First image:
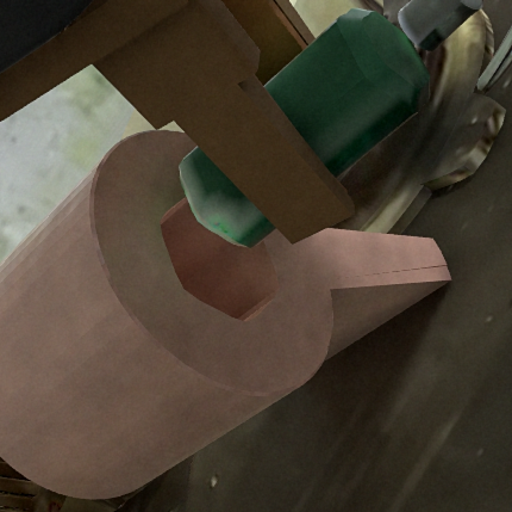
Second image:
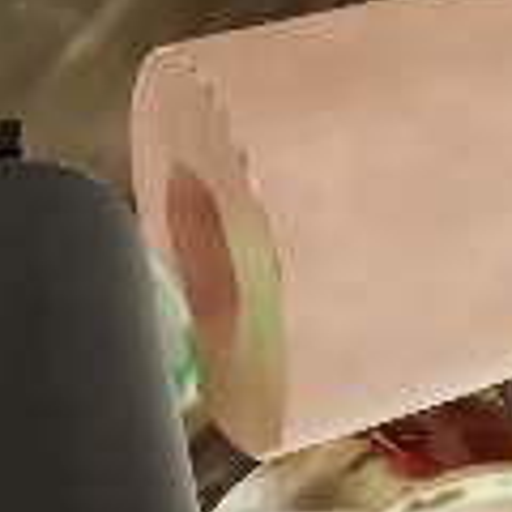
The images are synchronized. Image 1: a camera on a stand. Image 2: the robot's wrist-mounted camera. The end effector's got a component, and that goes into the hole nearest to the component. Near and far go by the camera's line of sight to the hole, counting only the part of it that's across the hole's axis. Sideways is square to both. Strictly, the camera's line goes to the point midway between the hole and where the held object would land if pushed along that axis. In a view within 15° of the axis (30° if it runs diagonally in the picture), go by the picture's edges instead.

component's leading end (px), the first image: x=216, y=205
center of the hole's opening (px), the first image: x=221, y=255
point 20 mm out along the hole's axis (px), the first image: x=283, y=205
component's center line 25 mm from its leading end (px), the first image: x=300, y=132
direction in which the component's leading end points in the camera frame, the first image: [-0.64, 0.51, 0.57]
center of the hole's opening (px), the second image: x=200, y=256
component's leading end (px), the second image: x=179, y=318
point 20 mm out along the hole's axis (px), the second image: x=70, y=288
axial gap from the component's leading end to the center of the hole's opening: 6.4 mm
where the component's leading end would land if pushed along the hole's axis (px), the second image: x=220, y=307
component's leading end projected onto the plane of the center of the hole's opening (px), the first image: x=198, y=221
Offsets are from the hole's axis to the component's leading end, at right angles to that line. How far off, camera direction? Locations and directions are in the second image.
3.1 mm too close to the camera.
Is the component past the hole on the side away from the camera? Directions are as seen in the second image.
No
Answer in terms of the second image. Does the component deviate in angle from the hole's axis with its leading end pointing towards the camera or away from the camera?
towards
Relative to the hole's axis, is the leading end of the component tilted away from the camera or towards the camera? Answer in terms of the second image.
towards
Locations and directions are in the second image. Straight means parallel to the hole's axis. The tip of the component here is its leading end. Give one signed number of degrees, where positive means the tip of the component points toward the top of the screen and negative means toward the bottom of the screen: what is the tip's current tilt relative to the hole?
3
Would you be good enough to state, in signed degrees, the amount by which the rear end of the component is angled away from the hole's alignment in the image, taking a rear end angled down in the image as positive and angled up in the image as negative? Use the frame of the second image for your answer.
+3°
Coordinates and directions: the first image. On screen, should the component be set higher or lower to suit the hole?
lower
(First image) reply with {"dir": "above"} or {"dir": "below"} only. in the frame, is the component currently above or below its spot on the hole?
{"dir": "above"}
